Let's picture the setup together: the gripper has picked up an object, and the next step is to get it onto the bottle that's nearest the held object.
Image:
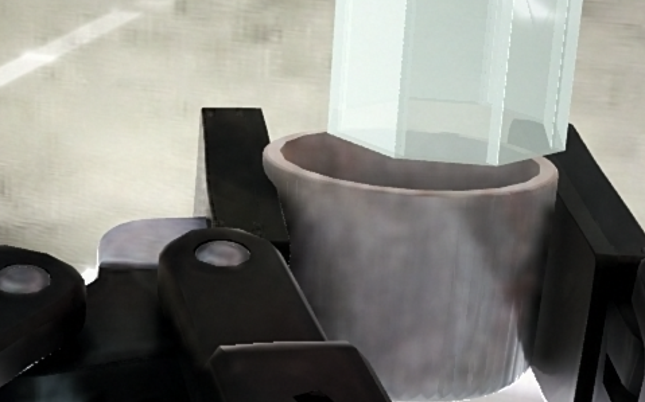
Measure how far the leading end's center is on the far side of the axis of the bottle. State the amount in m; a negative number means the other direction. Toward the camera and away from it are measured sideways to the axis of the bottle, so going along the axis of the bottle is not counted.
-0.002
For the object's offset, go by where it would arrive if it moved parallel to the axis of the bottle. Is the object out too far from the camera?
No
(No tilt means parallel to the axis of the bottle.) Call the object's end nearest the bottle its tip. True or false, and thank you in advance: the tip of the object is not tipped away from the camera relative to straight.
False
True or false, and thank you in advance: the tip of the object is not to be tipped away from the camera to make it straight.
True
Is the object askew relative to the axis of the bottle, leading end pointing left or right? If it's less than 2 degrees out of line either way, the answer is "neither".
neither
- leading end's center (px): (408, 155)
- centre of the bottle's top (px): (442, 127)
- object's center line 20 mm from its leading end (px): (393, 325)
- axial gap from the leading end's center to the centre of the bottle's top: 0.003 m
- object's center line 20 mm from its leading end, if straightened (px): (395, 320)
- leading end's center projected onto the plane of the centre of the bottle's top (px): (410, 131)
